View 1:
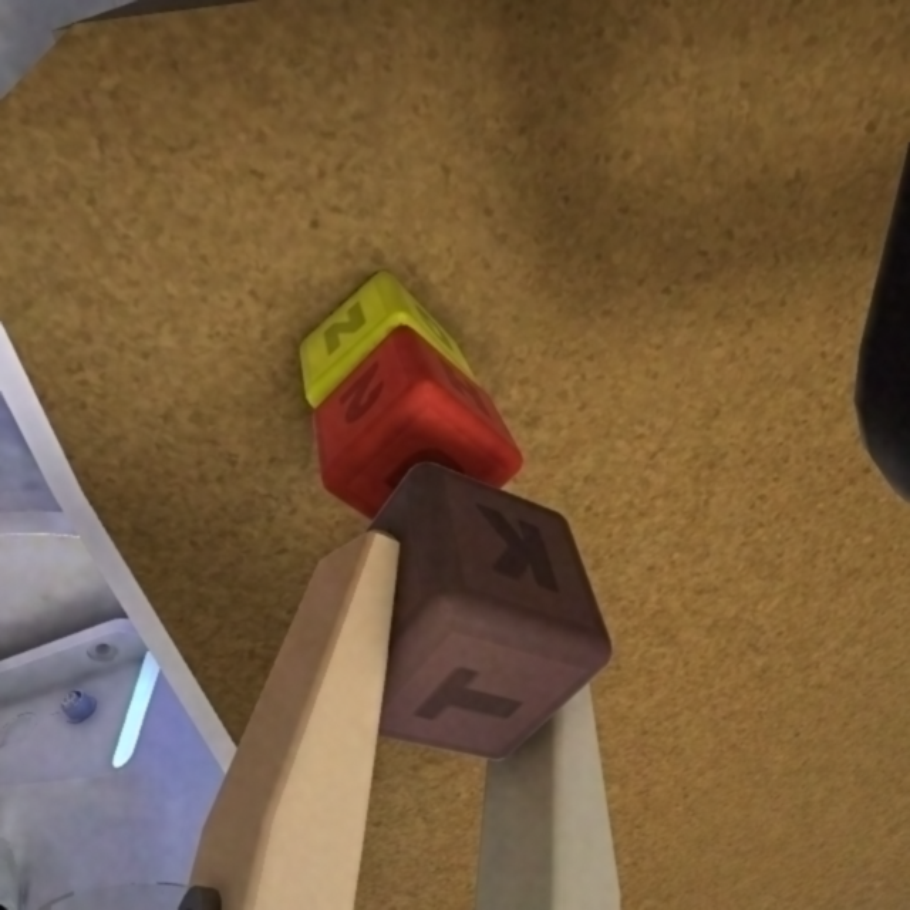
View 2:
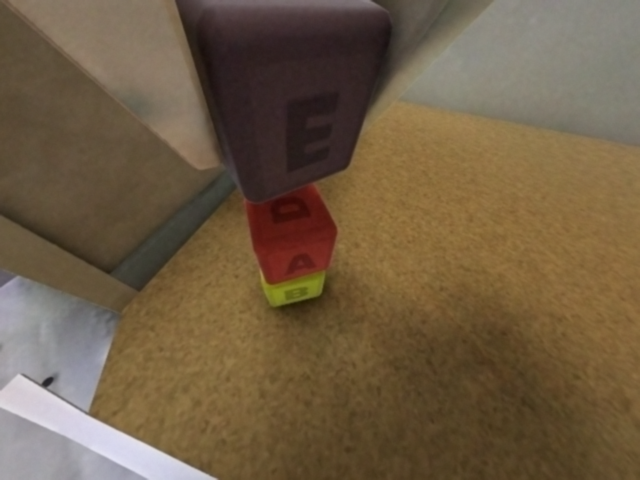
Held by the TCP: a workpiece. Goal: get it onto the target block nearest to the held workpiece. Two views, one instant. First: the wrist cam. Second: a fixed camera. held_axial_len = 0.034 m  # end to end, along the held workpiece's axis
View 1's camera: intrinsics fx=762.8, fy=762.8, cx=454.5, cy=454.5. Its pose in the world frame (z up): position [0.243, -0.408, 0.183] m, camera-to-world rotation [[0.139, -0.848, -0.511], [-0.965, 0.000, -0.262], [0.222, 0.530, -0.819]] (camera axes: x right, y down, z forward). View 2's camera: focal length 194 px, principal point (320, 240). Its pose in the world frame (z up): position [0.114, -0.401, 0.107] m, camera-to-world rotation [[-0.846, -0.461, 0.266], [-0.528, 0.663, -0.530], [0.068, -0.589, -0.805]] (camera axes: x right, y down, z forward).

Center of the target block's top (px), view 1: (427, 478)
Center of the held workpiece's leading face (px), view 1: (448, 541)
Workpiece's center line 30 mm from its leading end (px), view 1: (473, 674)
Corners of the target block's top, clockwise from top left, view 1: (322, 489), (428, 385), (527, 468), (426, 558)
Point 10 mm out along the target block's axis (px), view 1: (437, 505)
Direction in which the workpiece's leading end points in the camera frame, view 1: [-0.14, -0.63, 0.77]
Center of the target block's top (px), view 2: (288, 208)
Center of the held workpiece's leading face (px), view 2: (278, 154)
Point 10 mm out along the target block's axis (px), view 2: (286, 189)
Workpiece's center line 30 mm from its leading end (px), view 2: (270, 15)
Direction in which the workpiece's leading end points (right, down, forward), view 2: [-0.13, 0.48, 0.86]
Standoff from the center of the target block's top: 23.9 mm
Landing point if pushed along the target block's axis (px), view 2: (284, 208)
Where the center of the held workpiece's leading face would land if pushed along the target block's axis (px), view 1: (424, 473)
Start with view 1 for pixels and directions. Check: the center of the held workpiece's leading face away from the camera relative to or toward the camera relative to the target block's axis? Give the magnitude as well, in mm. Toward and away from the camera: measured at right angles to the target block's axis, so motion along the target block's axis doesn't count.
Toward, 1.6 mm
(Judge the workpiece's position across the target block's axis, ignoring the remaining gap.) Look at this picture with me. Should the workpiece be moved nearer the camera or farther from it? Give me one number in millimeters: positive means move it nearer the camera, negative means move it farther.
-1.6 mm
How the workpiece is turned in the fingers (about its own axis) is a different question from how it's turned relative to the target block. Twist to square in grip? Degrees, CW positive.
+6°
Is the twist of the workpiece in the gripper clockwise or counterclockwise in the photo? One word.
counterclockwise
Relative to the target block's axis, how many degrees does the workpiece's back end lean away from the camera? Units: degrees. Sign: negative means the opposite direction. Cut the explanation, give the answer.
5
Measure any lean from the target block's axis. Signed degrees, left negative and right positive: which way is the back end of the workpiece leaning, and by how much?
-6°
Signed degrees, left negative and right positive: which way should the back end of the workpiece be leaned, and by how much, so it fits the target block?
+6°
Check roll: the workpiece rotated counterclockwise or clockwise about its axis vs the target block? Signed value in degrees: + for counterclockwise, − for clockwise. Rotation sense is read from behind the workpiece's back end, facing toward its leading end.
15
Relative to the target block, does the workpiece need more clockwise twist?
Yes.
